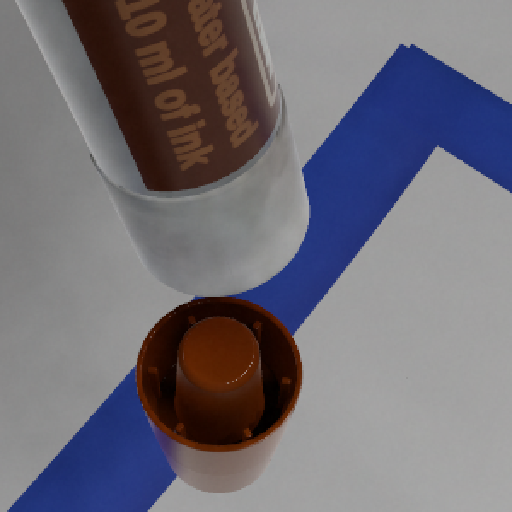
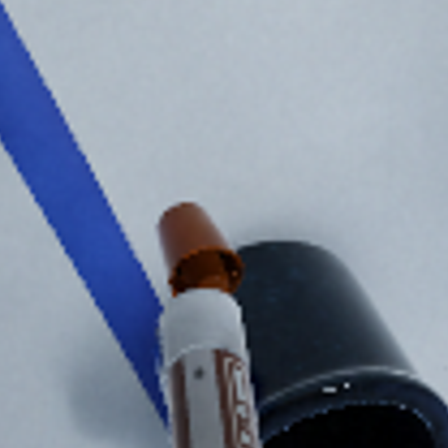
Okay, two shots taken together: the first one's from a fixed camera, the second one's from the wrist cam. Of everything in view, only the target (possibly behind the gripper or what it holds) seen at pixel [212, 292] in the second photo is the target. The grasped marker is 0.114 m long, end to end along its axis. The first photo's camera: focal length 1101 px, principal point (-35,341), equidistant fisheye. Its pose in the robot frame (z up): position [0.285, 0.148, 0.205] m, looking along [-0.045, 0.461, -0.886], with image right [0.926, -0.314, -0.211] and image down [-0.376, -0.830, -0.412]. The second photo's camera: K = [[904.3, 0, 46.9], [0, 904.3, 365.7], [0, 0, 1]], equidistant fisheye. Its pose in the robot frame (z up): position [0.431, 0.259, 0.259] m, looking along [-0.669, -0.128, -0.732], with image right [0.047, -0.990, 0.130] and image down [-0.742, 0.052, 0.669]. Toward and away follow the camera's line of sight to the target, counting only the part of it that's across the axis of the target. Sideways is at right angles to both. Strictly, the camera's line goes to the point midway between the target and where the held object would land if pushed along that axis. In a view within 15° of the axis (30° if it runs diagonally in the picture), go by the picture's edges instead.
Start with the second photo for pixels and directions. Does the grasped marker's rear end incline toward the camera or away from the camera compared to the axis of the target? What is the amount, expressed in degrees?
Away, 4°

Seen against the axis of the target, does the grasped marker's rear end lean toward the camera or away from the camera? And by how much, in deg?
Away, 4°
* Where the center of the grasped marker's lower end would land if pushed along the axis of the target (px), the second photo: (185,280)
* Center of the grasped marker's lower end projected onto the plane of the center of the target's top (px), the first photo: (221,282)
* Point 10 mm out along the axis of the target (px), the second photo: (224,318)
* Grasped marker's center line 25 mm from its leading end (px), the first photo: (158,49)

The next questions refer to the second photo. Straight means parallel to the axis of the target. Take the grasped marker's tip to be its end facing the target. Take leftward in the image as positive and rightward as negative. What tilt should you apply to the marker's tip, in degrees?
11°

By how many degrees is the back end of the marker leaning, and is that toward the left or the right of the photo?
11°, toward the left.

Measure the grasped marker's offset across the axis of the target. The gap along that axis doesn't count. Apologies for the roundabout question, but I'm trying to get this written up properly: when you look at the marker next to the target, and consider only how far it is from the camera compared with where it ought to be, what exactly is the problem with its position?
It's too close to the camera
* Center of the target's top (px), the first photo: (218,350)
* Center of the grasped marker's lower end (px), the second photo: (200,316)
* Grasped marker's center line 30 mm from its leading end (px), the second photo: (213,425)
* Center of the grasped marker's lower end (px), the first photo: (220,220)
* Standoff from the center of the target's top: 13.2 mm
